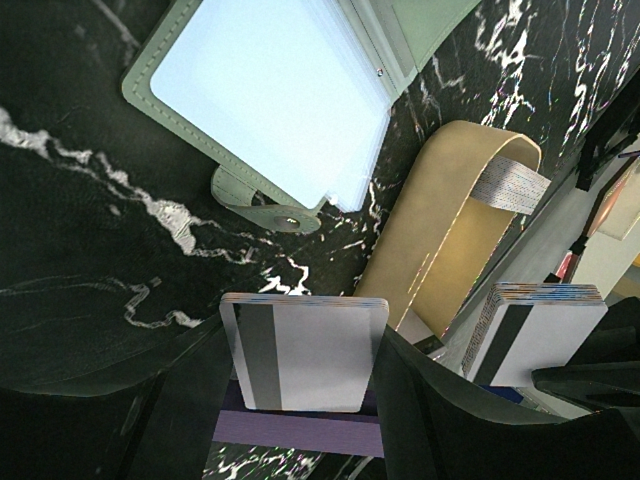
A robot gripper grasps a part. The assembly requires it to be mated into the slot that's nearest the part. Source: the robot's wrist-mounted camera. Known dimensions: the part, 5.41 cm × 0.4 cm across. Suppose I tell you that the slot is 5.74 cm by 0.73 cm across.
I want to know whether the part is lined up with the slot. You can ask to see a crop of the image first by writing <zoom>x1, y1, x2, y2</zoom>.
<zoom>160, 150, 480, 470</zoom>
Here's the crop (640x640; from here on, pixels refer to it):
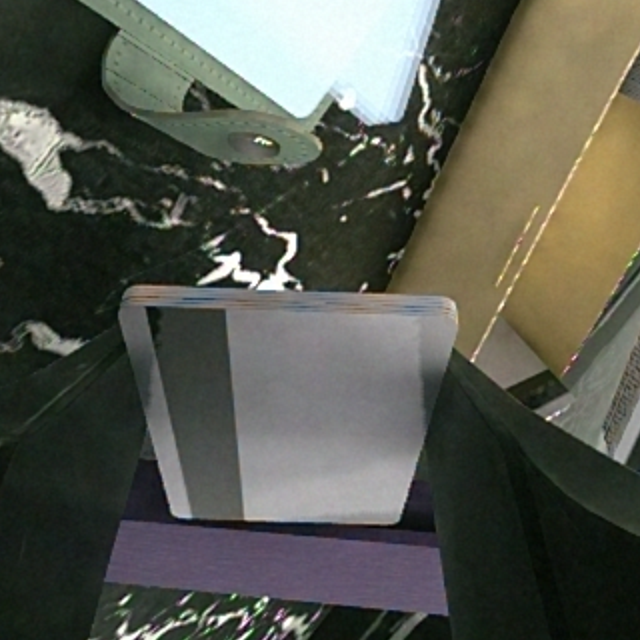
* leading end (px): (286, 512)
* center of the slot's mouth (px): (338, 509)
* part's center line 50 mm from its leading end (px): (288, 411)
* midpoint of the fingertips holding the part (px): (290, 321)
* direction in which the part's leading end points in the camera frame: [-0.04, 0.72, 0.69]
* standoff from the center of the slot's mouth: 3 mm
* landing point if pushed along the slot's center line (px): (287, 519)
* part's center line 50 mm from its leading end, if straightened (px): (267, 398)
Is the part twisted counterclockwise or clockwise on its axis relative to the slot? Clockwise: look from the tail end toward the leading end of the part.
counterclockwise
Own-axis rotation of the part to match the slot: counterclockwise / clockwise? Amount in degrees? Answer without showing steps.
clockwise, 5°
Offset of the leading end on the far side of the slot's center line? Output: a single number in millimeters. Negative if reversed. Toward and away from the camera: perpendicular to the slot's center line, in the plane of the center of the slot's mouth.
-1
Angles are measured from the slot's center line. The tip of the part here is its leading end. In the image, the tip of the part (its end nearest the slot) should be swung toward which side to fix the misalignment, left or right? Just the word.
right
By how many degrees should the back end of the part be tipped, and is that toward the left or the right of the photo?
4°, toward the left.
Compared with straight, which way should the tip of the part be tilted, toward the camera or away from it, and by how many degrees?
Toward the camera, 4°
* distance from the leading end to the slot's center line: 13 mm
